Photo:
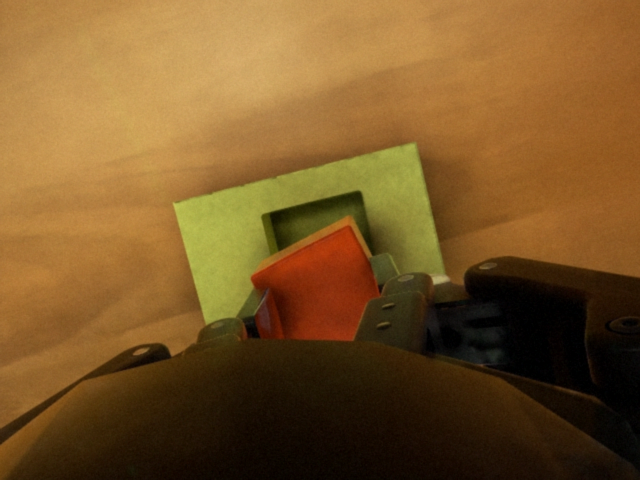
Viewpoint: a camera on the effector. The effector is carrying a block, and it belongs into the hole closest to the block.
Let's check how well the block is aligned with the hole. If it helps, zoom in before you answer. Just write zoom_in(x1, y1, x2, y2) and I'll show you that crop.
zoom_in(170, 50, 520, 400)
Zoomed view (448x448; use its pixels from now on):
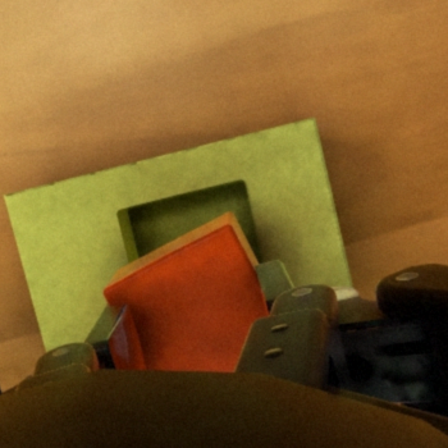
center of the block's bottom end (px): [202, 296]
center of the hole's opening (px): [194, 258]
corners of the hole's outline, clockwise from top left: [114, 210], [244, 178], [274, 306], [146, 334]
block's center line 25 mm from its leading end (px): [199, 318]
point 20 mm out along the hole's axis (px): [188, 269]
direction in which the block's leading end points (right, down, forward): [0.05, -0.15, 0.99]
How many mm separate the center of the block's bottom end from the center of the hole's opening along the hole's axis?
Hard to tell from nearly end-on: probably 0 to 14 mm. A look from the side would help.
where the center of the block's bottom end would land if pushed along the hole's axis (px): [203, 295]
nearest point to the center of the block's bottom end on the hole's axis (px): [194, 258]
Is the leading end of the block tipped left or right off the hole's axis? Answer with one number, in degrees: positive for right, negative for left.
-2
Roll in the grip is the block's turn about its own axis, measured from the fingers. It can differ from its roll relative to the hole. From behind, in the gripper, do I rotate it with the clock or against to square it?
with
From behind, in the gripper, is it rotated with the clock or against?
against
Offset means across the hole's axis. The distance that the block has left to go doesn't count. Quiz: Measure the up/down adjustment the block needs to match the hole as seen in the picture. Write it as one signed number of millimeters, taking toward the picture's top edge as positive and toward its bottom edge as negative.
+11 mm
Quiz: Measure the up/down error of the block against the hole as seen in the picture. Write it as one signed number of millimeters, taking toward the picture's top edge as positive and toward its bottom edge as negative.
-11 mm
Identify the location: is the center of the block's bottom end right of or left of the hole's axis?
right
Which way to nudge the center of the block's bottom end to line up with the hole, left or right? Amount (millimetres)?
left, 3 mm
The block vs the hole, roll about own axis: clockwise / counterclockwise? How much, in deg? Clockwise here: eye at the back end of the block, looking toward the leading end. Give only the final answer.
counterclockwise, 14 degrees
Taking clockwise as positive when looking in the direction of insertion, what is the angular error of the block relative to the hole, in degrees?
-14°
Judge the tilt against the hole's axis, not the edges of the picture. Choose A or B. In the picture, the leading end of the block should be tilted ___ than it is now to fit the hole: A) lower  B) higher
A
